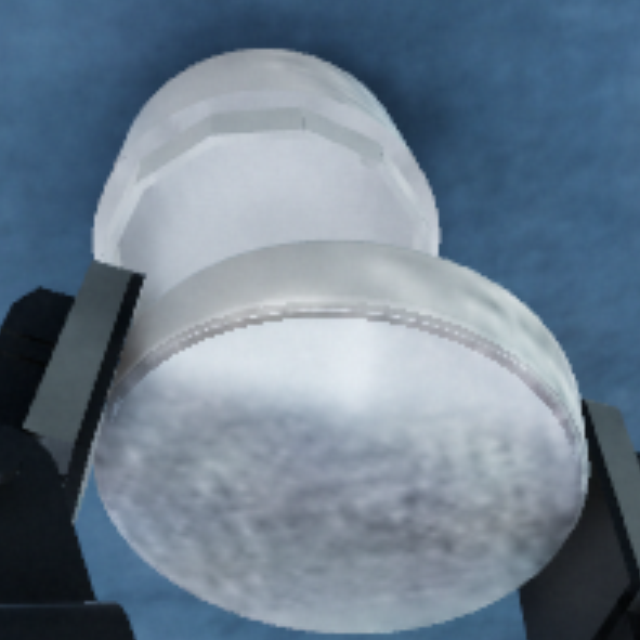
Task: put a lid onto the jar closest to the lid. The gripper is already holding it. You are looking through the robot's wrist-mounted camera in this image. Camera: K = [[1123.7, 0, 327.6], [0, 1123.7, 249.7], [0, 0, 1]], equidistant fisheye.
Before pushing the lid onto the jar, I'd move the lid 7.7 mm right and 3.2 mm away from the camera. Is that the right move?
Not yet. That move goes the wrong way. Tilt the lid's tail end 8 degrees right and 5 degrees toward the camera, pivoting on its leading end. Move the lid 7.7 mm left and 3.2 mm away from the camera. Then guide it straight on.
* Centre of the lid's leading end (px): (343, 425)
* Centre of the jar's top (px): (269, 280)
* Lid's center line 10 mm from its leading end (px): (338, 488)
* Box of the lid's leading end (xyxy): [110, 234, 579, 568]
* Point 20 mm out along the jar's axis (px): (274, 359)
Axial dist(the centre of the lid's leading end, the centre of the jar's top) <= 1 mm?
No
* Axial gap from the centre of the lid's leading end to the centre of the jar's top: 39.0 mm
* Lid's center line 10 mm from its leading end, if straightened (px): (351, 481)
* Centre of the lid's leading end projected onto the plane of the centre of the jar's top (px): (319, 256)
